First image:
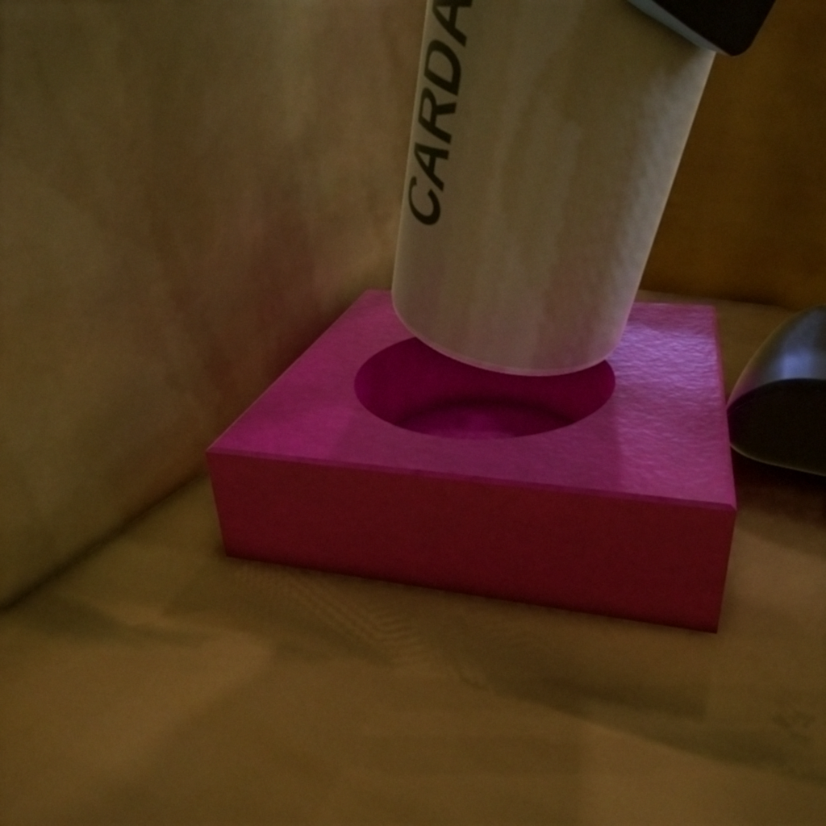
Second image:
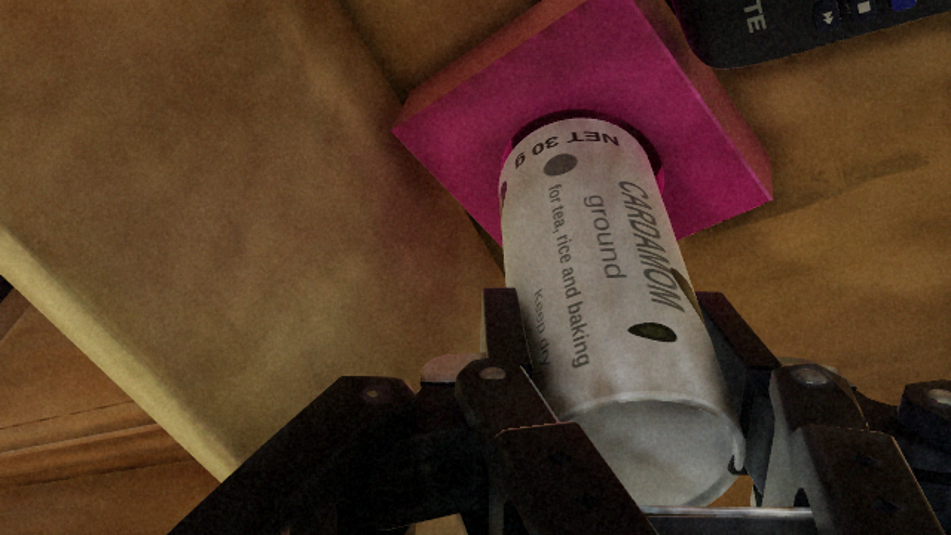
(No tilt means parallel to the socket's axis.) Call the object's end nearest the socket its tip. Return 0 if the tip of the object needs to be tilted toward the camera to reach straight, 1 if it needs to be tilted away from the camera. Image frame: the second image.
0
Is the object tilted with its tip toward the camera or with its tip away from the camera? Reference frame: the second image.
It's tilted 5° with its tip away from the camera.
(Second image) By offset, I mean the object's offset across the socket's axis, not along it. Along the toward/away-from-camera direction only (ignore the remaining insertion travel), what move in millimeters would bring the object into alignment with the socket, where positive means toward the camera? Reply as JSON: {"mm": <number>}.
{"mm": -5.8}
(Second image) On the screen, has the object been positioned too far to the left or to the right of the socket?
It has been positioned too far to the left.
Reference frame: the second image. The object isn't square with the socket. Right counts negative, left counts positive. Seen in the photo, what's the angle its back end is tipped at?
-13°
